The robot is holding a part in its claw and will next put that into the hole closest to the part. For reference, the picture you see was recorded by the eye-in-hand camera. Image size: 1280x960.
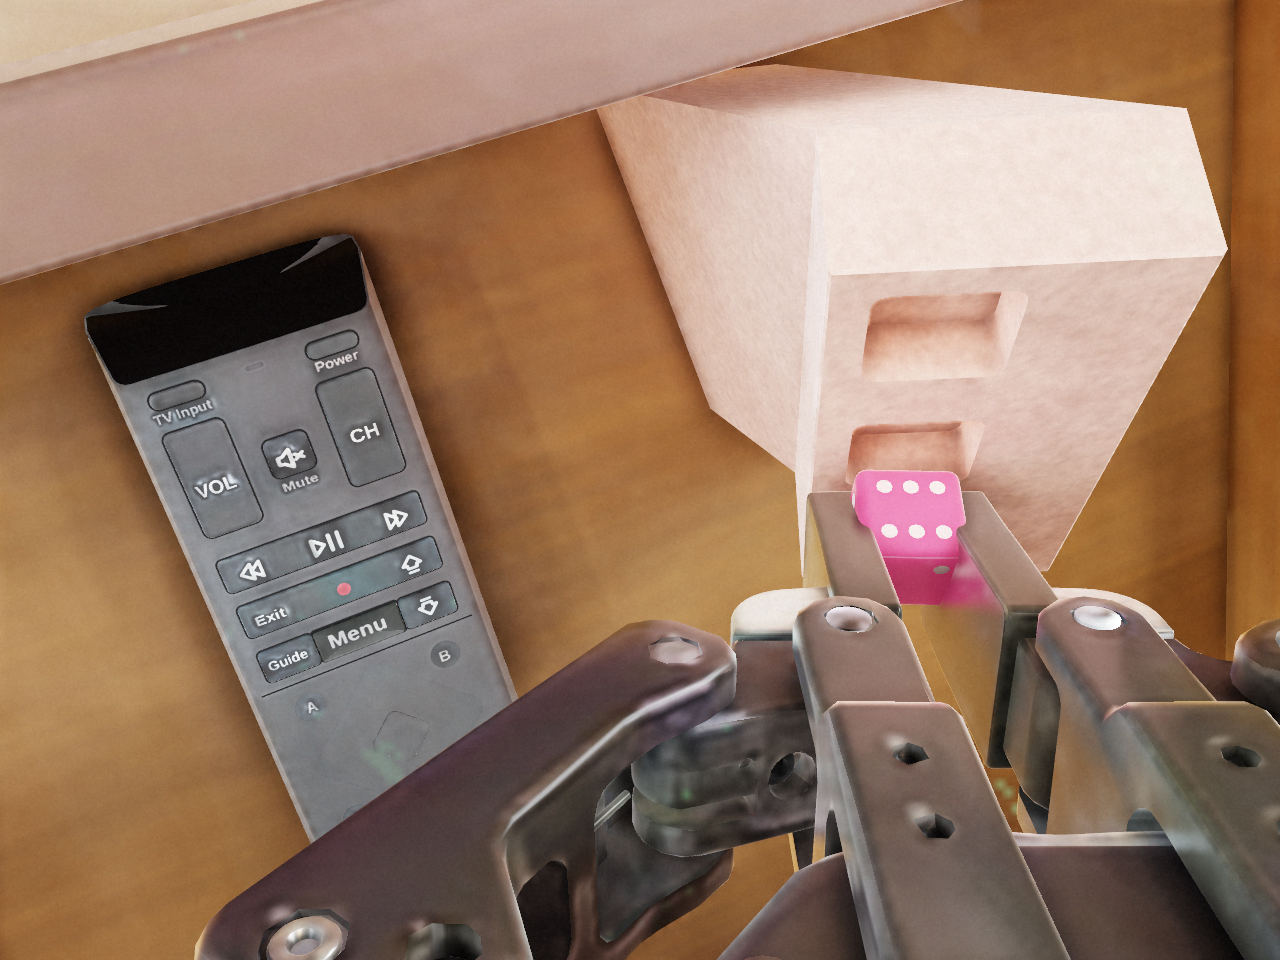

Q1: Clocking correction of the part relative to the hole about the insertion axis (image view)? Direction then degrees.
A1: CCW 5.3 deg
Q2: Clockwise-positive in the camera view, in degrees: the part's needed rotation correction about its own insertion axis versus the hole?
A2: -5.3°
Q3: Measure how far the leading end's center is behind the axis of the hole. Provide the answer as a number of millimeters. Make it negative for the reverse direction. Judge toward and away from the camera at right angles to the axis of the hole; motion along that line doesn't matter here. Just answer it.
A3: +3.6
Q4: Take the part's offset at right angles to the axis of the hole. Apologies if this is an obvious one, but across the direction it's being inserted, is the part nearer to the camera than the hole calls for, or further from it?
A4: further
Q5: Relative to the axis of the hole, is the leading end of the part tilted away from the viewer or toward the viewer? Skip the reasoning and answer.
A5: away
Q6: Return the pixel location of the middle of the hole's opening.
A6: [912, 454]
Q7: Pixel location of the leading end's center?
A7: [898, 495]
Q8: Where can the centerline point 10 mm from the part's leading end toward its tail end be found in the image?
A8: [906, 556]
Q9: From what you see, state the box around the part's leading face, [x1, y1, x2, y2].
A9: [840, 464, 960, 523]
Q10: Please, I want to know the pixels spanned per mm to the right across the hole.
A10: 7.5
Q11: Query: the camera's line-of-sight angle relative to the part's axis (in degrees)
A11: 55.8
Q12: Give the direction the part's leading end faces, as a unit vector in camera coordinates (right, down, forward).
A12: [0.02, -0.81, 0.58]
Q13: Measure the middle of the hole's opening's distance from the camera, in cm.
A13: 16.4 cm
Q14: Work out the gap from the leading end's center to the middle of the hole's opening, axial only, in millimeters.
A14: 4.2
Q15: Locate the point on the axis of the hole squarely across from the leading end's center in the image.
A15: [915, 481]
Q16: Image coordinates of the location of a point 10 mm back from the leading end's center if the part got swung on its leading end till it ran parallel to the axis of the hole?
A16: [905, 561]
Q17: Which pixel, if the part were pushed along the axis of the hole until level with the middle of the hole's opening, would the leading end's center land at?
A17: [895, 468]
